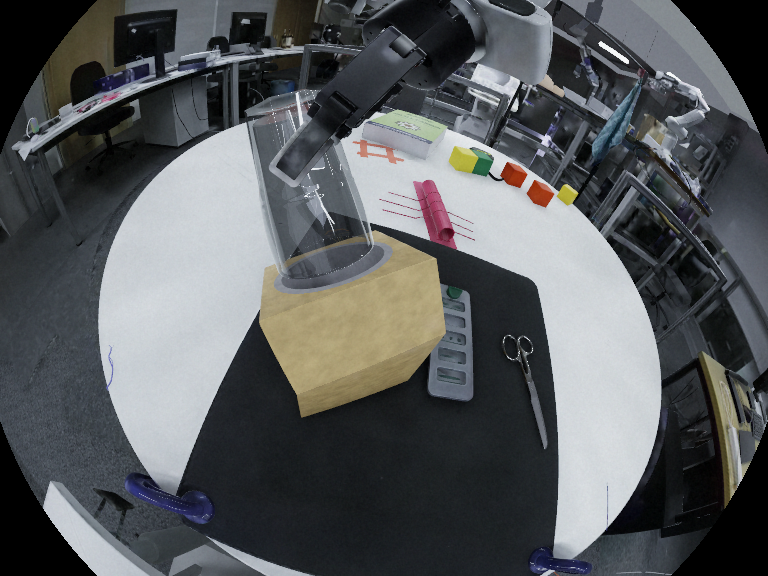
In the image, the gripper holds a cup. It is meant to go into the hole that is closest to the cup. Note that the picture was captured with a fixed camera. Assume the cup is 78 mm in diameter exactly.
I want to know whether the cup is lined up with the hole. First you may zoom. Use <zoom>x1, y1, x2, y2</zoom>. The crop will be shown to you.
<zoom>200, 100, 460, 360</zoom>
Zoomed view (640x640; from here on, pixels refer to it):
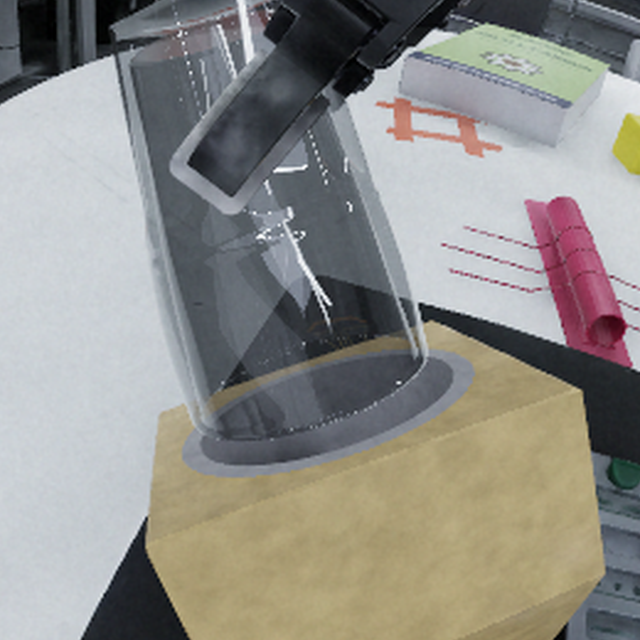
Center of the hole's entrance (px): (324, 402)
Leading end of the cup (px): (308, 381)
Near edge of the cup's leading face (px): (322, 428)
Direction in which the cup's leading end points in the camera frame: [0.20, 0.85, 0.49]
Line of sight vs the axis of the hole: 72°
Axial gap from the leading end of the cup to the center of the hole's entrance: 4.3 mm
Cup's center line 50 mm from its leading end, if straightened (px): (265, 228)
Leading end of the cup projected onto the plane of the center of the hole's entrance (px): (312, 393)
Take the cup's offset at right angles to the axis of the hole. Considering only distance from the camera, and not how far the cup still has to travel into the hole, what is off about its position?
It is too far from the camera
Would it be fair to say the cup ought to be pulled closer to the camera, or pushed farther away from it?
pulled
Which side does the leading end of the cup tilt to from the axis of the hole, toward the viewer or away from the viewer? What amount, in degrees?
Away, 4°
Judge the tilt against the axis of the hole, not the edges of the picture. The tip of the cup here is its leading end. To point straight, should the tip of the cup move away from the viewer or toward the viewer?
toward
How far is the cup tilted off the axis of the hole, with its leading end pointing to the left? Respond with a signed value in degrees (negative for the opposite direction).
0
